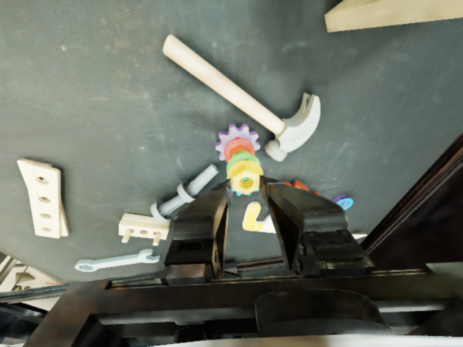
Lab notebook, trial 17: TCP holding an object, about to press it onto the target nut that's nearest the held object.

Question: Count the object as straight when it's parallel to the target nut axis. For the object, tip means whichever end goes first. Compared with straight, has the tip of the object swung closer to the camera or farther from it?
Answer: farther
